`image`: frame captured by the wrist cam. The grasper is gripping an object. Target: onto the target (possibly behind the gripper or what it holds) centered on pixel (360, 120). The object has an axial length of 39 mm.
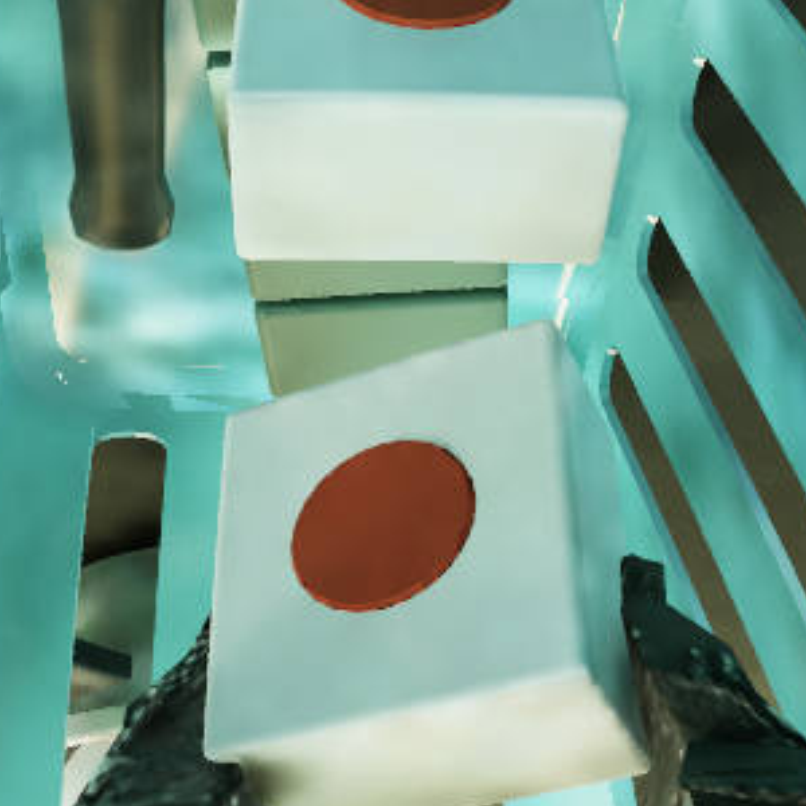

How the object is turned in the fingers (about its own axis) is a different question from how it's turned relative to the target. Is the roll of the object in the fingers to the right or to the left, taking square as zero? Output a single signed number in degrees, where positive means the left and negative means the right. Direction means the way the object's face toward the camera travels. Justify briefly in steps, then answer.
Across its leading end, its midline runs from [269, 466] to [585, 375]
Square in the fingers, that would run from [251, 433] to [593, 412]
So it's rolled about 19° to the left
=> +19
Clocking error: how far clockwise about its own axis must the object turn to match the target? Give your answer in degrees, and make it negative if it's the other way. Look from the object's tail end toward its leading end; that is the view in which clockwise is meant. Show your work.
Across its leading end, its midline runs from [269, 466] to [585, 375]
Matched to the target, that would run from [250, 431] to [593, 414]
So it's rolled about 20° anticlockwise
=> +20
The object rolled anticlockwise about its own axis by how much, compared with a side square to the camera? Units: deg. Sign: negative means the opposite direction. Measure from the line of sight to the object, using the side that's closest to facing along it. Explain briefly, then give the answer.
Across its leading end, its midline runs from [269, 466] to [585, 375]
Square to the camera, that would run from [250, 427] to [593, 417]
So it's rolled about 22° anticlockwise
=> +22
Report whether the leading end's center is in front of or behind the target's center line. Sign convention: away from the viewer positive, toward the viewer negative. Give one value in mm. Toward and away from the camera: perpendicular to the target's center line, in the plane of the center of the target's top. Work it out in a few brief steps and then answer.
Leading end at [421, 421], target at [360, 120]
Gap along the axis ≈ 45.1 mm
Pushed straight on, it lands at [411, 140]
Its miss has a component of 21.1 px away from the viewer
Scale that way ≈ 6.28 px/mm
Offset = 21.1 / 6.28 = 3.4 mm
=> +3.4
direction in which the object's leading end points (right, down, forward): [-0.02, -0.84, 0.54]
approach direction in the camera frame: [-0.02, -0.85, 0.53]
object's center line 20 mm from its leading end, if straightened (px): [427, 586]
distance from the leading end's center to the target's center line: 7.0 mm
